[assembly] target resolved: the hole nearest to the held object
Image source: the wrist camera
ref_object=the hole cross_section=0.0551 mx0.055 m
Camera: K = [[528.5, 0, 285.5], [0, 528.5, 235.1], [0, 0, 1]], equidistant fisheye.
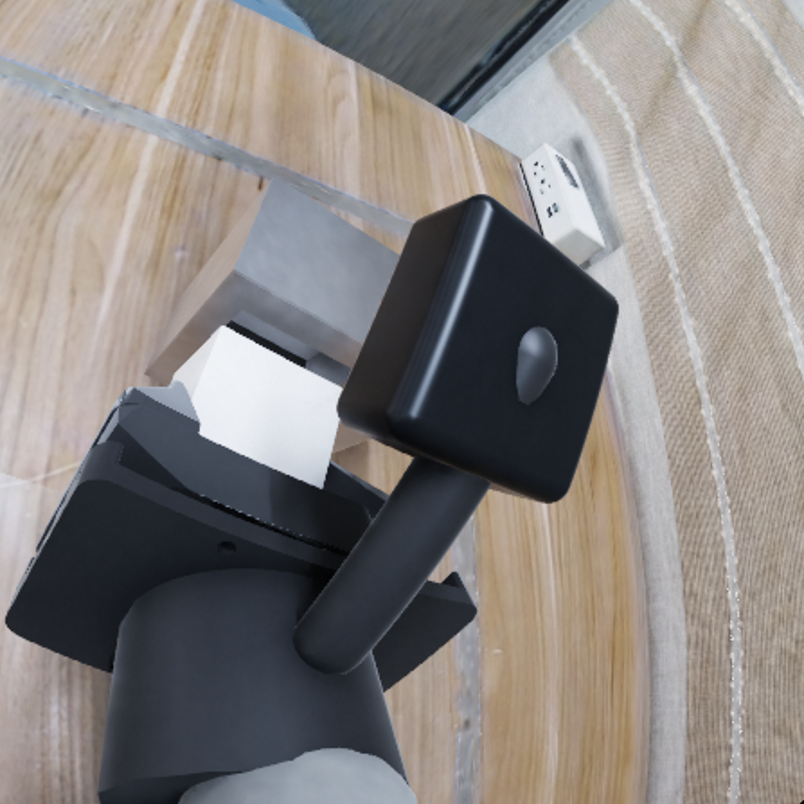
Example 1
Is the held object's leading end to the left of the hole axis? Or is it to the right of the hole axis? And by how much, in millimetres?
left, 4.3 mm
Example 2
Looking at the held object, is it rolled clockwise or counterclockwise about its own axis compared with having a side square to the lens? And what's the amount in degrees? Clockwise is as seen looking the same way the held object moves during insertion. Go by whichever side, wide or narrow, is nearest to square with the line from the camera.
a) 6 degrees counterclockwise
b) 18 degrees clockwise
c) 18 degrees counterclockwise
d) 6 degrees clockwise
b
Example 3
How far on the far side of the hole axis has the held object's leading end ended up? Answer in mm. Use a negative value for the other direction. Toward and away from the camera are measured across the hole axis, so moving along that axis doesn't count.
-8.4
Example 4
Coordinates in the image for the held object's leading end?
(255, 381)
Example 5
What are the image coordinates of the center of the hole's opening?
(270, 366)
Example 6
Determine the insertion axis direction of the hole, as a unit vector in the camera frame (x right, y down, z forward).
[0.25, -0.69, 0.68]
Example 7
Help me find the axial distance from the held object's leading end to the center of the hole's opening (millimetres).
13.2 mm
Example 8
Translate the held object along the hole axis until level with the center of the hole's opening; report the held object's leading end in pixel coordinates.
(264, 354)
